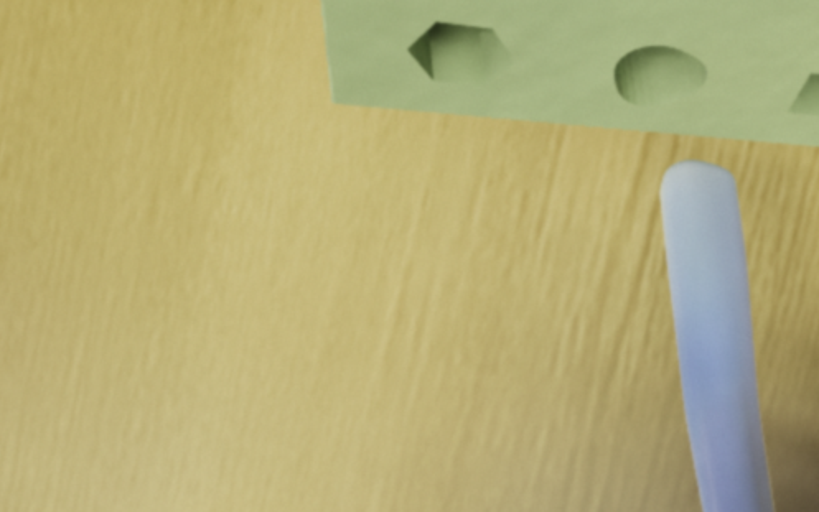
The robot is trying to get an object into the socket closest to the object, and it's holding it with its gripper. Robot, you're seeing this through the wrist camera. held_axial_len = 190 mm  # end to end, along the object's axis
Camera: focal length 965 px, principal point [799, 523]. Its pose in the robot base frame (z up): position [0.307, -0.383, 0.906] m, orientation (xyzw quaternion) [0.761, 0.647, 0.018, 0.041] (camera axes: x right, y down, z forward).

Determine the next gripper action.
Shift the object 4 mm left and 6 mm to the near side. Then slide it straight in.
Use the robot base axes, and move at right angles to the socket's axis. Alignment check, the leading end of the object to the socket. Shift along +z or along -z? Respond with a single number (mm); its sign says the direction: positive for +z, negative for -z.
6
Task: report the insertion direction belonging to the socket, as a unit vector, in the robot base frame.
[-0.97, 0.00, -0.25]
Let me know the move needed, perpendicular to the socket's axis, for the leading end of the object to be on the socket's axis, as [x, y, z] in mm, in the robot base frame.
[-1.5, -3.2, 5.9]
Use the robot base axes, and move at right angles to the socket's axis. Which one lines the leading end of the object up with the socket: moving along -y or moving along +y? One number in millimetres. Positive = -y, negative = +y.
3
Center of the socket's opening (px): [658, 77]
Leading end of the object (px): [693, 173]
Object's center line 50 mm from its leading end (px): [728, 429]
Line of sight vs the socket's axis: 55 degrees
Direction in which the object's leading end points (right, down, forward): [-0.14, -0.97, 0.18]
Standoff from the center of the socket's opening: 16 mm
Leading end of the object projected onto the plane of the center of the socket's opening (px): [682, 94]
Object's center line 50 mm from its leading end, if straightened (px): [731, 430]
